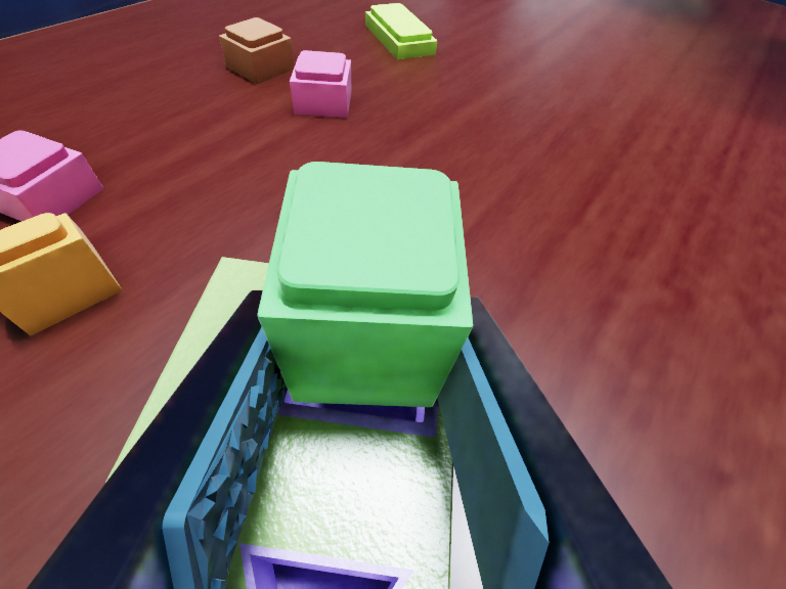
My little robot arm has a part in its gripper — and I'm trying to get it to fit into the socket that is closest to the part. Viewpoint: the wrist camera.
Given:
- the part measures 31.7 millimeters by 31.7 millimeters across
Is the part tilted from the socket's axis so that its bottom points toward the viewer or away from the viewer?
away

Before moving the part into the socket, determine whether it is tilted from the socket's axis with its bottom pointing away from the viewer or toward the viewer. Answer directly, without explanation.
away

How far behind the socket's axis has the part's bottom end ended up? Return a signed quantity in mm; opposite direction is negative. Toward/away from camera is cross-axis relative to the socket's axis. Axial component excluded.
+0.6

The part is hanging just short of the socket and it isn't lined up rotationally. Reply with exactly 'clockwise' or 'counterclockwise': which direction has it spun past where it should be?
counterclockwise

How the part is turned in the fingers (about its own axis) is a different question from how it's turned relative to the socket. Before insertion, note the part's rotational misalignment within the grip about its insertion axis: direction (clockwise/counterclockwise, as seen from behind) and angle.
Clockwise, 2°

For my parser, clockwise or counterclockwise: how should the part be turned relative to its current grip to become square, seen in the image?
counterclockwise

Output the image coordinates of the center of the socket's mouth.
[364, 350]

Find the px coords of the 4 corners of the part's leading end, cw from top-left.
[310, 284], [428, 291], [433, 407], [292, 402]

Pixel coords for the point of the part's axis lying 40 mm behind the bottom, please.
[371, 232]

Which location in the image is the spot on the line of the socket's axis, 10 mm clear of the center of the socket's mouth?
[365, 329]

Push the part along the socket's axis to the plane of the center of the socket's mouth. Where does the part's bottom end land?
[366, 348]
